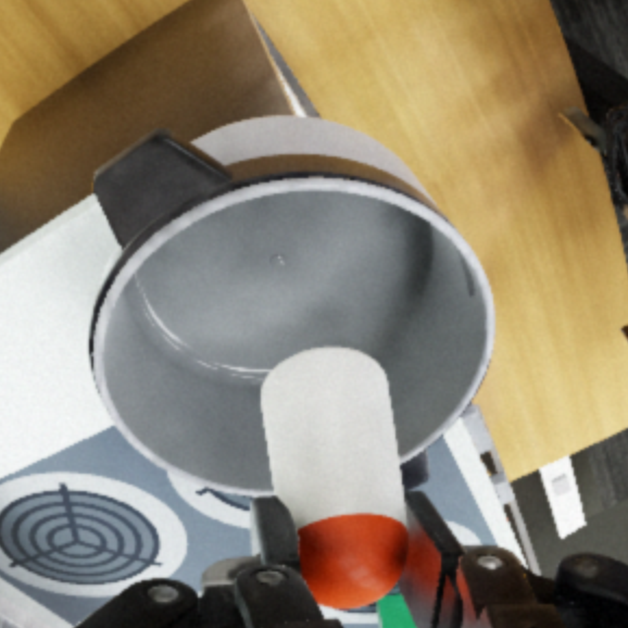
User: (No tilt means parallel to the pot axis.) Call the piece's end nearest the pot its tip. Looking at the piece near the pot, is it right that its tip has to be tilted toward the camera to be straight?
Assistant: No

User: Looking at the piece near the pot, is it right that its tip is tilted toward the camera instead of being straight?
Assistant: Yes

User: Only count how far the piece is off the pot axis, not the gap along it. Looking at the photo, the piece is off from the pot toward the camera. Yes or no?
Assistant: Yes

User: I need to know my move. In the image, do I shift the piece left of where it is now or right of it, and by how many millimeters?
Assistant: Left of it, 5.5 mm

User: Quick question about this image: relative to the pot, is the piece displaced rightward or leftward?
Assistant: It's displaced rightward.

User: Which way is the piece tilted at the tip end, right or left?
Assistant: Right

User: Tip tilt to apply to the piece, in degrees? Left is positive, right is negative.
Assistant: +2°

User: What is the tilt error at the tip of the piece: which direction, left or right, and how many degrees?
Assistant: Right, 2°
